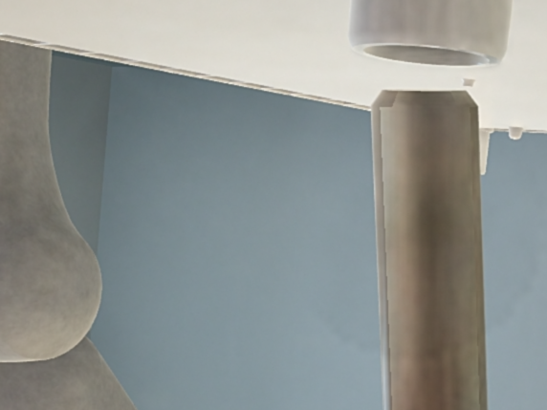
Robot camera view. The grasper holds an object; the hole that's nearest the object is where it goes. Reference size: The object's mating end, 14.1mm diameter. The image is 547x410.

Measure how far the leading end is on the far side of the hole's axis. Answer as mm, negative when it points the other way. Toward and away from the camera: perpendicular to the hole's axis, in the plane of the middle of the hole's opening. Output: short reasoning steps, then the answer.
Leading end at (423, 87), hole at (426, 55)
Gap along the axis ≈ 3.7 mm
Pushed straight in, it lands at (426, 57)
Its miss has a component of 1.9 px away from the camera
Scale that way ≈ 1.06 px/mm
Offset = 1.9 / 1.06 = 1.8 mm
So: 1.8

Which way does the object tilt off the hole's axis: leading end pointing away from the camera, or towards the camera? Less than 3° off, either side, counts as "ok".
Towards

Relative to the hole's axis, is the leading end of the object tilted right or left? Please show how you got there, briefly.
Leading end at (423, 87)
30 mm back along its center line: (424, 311)
If it were straight, that would be at (401, 319)
The difference has a component of 22.1 px right
At about 7.58 px/mm, that's 22.1 / 7.58 = 2.9 mm
Its tail end leans asin(2.9 / 30) = 6° that way, so its leading end points left
So: Left

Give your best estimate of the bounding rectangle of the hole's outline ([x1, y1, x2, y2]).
[366, 45, 486, 65]

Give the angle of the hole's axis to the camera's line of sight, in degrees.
82°

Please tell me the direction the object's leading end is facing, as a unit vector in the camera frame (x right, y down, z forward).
[-0.01, -0.97, -0.24]

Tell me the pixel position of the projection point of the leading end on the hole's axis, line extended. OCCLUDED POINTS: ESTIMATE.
(423, 85)
